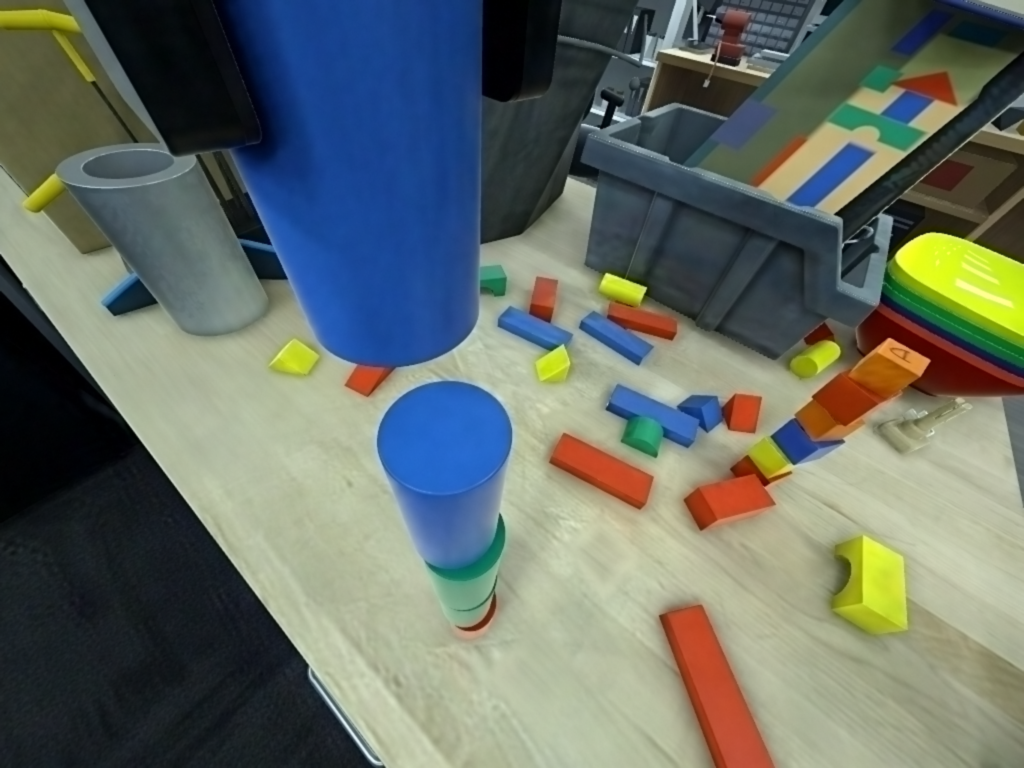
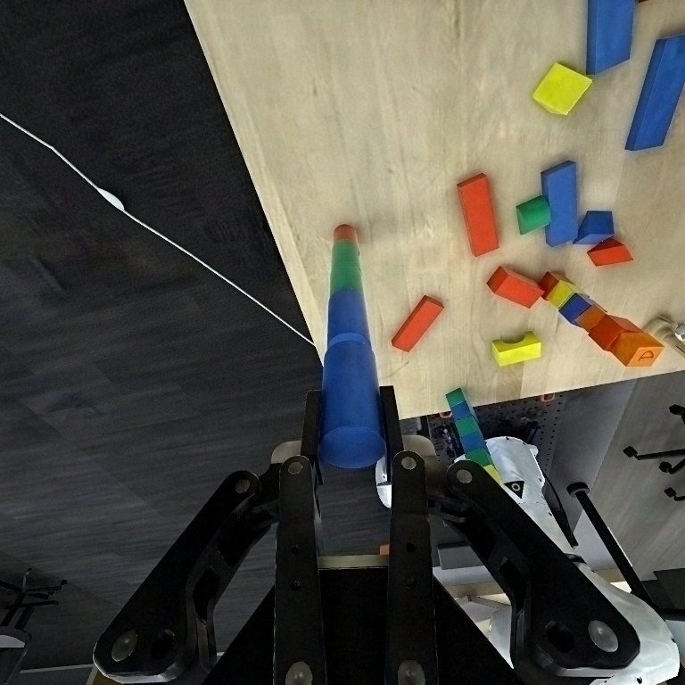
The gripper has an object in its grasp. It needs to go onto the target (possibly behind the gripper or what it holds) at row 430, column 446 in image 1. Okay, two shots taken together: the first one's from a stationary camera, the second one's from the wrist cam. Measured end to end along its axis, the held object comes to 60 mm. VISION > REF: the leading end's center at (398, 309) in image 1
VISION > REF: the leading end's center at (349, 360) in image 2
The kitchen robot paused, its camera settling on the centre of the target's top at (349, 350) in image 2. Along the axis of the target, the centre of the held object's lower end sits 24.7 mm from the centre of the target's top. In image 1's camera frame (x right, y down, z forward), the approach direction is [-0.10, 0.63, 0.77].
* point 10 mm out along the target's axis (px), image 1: (444, 403)
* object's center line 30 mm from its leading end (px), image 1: (358, 110)
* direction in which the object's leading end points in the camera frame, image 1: [-0.08, 0.64, 0.77]
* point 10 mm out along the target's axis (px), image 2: (349, 360)
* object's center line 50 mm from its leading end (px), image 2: (352, 430)
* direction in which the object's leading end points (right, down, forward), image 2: [-0.01, -0.59, 0.80]
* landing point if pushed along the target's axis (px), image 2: (348, 334)
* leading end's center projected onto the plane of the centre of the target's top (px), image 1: (413, 392)
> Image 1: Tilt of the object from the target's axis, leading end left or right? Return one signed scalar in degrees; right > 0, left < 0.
1
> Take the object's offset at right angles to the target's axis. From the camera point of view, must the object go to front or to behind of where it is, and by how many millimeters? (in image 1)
To front, 12 mm
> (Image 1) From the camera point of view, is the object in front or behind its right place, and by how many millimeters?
Behind, 12 mm
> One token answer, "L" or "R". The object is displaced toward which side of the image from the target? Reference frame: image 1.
L
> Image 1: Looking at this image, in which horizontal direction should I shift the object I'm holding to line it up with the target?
To the right.
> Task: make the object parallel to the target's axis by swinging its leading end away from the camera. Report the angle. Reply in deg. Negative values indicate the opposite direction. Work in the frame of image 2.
-1
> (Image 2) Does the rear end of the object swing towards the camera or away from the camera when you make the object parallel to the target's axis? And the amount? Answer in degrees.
away, 1°
